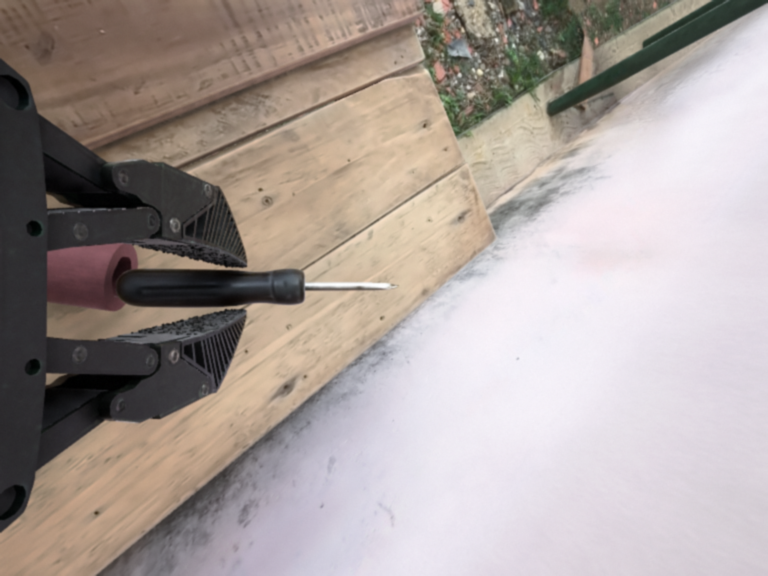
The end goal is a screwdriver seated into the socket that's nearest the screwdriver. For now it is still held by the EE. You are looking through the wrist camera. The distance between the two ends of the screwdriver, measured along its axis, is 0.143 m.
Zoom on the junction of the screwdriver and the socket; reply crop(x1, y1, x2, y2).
crop(30, 140, 270, 380)
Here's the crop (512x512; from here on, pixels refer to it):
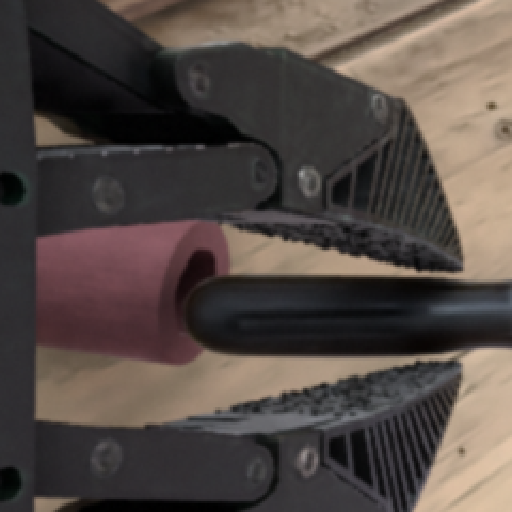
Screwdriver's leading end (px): [187, 314]
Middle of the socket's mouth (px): [196, 292]
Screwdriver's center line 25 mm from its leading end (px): [304, 314]
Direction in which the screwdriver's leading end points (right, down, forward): [-0.98, 0.00, -0.18]
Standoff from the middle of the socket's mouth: 0.0028 m
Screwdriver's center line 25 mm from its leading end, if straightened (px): [304, 332]
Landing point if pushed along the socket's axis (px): [173, 312]
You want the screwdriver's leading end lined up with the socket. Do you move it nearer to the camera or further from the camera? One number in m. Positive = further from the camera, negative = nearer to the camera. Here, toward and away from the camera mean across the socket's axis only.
+0.0095
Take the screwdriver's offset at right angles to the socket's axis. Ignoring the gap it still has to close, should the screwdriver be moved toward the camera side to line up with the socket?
No
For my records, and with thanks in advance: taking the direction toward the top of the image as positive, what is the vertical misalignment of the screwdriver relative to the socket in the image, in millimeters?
-5.4 mm
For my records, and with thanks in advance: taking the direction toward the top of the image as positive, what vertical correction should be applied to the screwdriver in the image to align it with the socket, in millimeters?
+5.4 mm
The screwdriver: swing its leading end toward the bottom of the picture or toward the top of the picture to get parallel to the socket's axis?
Up
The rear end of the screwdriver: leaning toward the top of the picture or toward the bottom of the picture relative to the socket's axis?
Up
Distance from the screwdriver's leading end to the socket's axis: 0.0109 m
